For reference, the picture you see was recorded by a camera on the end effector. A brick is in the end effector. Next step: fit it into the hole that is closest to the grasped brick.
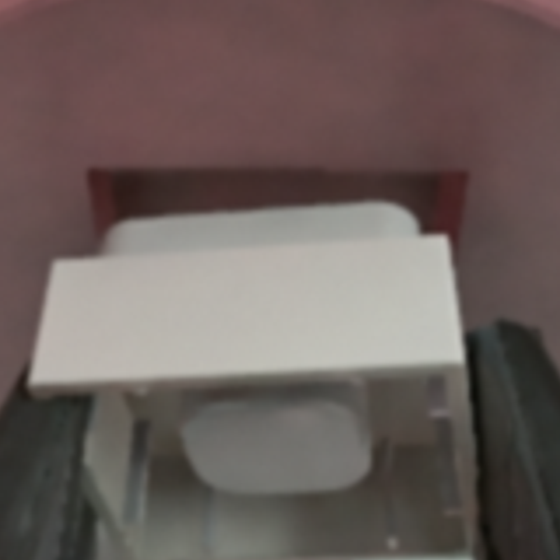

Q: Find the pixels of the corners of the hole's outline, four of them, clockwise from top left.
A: (85, 168), (469, 170), (436, 373), (114, 371)

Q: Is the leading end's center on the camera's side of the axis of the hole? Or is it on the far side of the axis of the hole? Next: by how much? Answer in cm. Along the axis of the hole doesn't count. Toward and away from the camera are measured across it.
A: camera's side, 0.15 cm

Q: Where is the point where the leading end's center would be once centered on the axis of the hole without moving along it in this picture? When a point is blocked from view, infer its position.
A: (276, 307)

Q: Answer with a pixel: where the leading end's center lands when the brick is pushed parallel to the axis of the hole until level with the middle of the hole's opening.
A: (276, 270)

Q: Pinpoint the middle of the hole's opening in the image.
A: (276, 280)

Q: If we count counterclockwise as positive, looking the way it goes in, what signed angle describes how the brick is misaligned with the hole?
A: 9.3°

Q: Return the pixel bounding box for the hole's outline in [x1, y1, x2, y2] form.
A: [85, 168, 469, 373]

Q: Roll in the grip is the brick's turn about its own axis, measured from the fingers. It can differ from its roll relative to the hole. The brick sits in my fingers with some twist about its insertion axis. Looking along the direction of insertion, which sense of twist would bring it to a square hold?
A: Clockwise

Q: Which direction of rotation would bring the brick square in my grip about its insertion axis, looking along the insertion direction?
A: Clockwise

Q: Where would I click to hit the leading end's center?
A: (277, 297)

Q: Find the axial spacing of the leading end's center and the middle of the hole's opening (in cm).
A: 0.25 cm

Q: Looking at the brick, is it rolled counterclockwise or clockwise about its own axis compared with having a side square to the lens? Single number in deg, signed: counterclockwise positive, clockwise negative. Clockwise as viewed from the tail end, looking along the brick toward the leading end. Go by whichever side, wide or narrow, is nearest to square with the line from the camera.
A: +9.3
